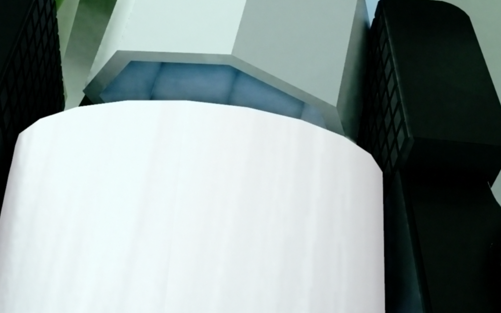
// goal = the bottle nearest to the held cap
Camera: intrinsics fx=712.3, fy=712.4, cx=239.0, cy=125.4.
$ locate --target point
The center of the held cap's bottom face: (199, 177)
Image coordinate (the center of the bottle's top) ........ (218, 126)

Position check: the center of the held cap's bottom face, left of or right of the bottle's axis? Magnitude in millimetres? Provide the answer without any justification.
0 mm
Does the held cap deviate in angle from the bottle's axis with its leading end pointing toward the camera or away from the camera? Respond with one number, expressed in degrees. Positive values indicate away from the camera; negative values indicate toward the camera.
-2
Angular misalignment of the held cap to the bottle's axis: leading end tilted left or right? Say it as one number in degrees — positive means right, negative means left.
-10
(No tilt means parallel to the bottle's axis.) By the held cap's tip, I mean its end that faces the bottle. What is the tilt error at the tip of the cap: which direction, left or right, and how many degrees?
Left, 10°
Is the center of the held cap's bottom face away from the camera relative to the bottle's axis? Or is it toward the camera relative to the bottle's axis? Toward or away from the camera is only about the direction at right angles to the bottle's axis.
toward
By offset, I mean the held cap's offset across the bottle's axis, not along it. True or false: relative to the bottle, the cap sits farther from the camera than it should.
False
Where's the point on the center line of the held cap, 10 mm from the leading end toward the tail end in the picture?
(188, 299)
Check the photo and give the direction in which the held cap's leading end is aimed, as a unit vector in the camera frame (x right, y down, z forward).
[0.06, -0.92, 0.39]
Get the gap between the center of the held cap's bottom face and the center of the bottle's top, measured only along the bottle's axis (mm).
6 mm
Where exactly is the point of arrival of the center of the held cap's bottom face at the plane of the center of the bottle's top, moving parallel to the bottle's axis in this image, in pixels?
(216, 117)
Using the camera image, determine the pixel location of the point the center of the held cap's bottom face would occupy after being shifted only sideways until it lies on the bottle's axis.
(201, 185)
